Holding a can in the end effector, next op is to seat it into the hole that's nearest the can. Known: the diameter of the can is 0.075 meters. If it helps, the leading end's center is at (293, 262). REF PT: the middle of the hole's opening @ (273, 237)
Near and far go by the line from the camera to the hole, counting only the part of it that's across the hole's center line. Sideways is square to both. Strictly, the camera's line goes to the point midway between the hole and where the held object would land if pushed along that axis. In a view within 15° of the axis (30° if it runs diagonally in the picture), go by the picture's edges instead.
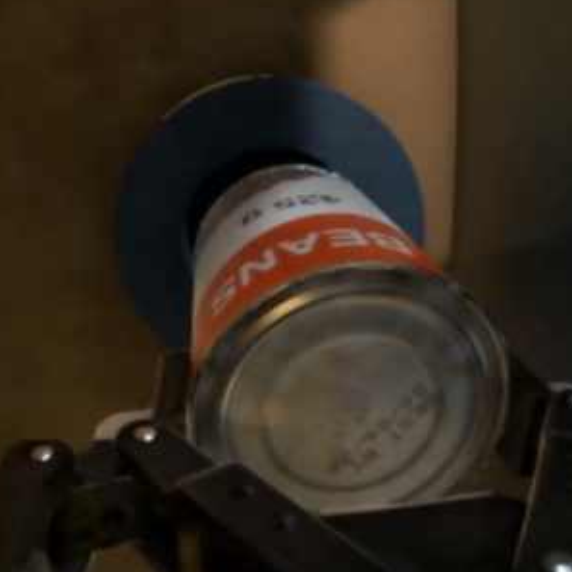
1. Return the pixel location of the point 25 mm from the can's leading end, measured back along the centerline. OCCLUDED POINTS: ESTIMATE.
(302, 285)

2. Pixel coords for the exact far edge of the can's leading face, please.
(326, 343)

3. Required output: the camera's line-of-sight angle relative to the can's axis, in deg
20

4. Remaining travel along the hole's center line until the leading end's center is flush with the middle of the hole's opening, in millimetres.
Can't tell exactly from this far: probably 12 to 40 mm. A closer look would settle it.

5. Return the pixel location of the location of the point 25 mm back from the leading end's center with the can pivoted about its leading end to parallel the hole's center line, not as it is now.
(302, 283)

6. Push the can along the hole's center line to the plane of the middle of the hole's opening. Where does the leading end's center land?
(284, 243)

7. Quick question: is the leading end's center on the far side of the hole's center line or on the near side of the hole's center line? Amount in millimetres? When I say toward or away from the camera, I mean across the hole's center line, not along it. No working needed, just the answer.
4.1 mm to the far side

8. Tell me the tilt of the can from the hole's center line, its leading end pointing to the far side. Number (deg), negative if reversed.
-1

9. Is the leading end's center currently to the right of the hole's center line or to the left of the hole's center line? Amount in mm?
3.5 mm right

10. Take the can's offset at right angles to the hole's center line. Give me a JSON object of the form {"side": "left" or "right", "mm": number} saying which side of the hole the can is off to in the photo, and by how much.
{"side": "right", "mm": 3.5}
